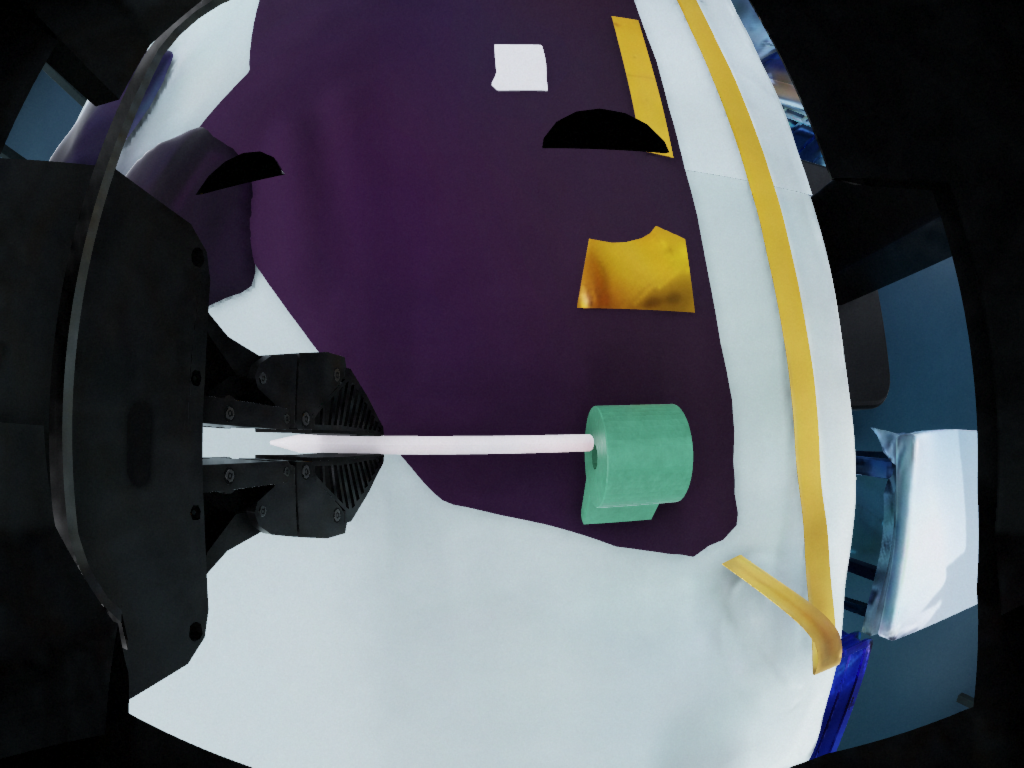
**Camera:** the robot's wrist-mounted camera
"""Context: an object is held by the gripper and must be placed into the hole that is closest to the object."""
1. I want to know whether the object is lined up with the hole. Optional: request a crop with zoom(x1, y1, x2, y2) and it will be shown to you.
zoom(510, 410, 610, 510)
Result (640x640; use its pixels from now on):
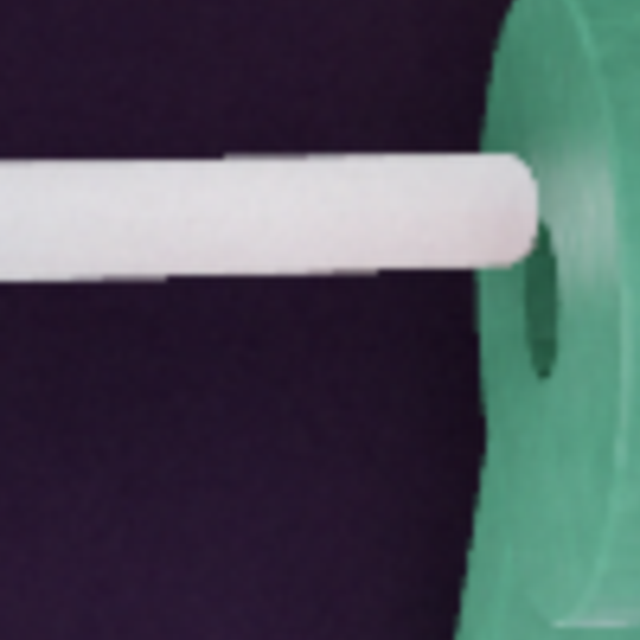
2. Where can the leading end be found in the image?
[521, 208]
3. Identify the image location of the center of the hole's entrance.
[541, 300]
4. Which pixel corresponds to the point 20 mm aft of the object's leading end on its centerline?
[272, 215]
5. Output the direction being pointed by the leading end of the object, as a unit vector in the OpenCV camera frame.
[0.98, 0.01, 0.19]
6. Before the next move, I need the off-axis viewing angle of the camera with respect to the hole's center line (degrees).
77.3°
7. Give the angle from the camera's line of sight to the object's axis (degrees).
68.9°
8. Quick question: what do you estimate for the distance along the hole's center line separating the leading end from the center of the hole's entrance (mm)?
1.0 mm
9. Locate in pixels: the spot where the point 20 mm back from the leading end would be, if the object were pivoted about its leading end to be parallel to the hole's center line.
[264, 216]
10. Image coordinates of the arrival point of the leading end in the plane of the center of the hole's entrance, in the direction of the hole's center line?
[534, 208]
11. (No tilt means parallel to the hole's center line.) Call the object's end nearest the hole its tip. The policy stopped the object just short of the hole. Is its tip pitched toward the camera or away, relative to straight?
Its tip is pitched away from the camera.
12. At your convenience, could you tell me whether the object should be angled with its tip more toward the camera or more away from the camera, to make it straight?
Toward
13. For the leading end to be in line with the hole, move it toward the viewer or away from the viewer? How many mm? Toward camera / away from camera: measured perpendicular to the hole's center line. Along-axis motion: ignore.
Unclear from this view: probably between 9.0 mm toward and 0.0 mm. I'd look again from closer, or from another side.
